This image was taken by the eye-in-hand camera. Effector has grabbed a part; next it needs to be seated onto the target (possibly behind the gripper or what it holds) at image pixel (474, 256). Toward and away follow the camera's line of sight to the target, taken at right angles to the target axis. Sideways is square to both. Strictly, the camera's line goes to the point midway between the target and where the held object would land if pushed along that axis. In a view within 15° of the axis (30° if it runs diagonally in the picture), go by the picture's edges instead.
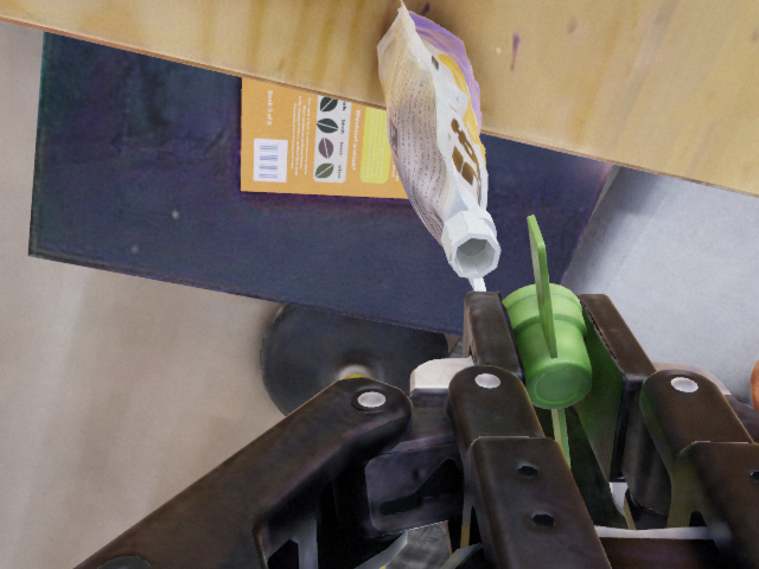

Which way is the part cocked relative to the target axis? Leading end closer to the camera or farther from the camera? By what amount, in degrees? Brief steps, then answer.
If it were straight, the part would be seen about 36° from end-on
It's seen about 44° from end-on
Its rear end leans 44 - 36 = 8° farther from the camera, so its leading end points closer to the camera
Final answer: closer, 8°
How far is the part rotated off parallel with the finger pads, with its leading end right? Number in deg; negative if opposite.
-5
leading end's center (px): (536, 316)
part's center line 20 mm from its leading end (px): (560, 387)
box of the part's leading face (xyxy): [492, 281, 580, 348]
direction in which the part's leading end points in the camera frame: [-0.07, -0.63, 0.77]
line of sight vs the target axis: 30°
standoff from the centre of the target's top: 28.1 mm
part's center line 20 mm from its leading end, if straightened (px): (563, 374)
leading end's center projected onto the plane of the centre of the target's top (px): (507, 252)
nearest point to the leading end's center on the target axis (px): (499, 320)
